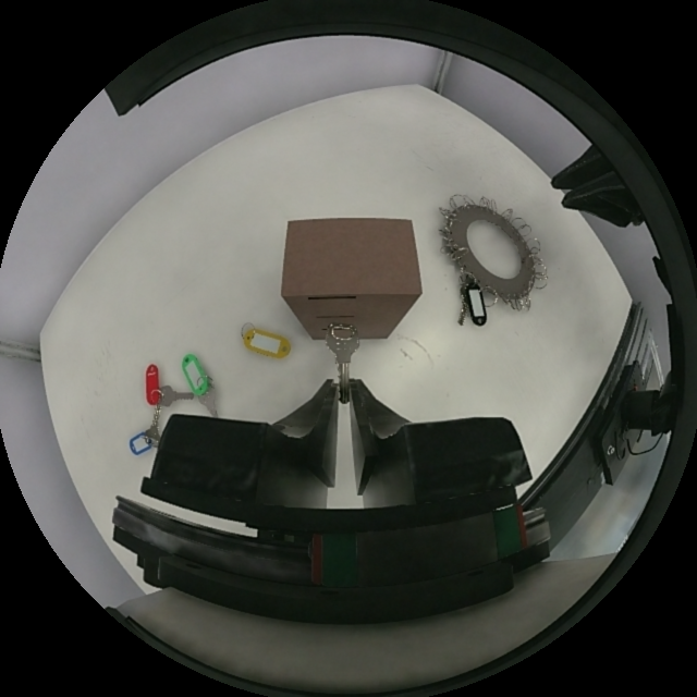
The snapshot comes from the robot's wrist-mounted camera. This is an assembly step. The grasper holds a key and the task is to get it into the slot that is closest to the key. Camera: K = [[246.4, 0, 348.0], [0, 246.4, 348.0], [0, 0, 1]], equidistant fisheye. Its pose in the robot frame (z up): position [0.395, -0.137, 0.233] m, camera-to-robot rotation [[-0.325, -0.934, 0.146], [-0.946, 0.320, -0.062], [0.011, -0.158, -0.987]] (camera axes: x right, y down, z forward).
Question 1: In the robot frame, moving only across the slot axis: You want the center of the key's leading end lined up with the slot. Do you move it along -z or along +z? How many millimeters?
Hard to tell from this view: probably between 9.0 mm -z and 2.0 mm +z. A closer look or another angle would help.
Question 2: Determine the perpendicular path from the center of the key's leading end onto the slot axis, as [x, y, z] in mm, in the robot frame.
[1.5, 4.7, -0.6]
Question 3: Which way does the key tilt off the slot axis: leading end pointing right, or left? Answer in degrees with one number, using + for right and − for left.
0
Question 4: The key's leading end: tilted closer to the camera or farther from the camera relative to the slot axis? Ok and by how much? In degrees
Closer, 1°
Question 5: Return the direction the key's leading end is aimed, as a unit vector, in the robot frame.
[0.95, -0.31, 0.01]
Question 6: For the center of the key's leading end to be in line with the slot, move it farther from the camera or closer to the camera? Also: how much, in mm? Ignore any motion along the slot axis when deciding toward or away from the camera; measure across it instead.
Unclear from this view: probably between 2.0 mm closer and 9.0 mm farther. A closer look or another angle would help.
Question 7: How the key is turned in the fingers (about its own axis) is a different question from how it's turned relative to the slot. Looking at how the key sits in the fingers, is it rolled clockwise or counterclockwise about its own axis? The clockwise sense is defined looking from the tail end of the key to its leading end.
Clockwise
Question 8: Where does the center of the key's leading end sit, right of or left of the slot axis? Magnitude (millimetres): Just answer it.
Right, 5.0 mm
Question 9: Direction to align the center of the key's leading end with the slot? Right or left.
Left
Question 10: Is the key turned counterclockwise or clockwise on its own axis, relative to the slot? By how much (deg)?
Clockwise, 27°
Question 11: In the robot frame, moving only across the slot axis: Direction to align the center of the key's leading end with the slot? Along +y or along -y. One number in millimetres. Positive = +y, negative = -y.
4.7
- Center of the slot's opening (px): (334,316)
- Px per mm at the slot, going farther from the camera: 0.4
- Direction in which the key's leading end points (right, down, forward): [-0.01, -0.99, 0.15]
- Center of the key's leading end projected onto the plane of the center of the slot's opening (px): (342,316)
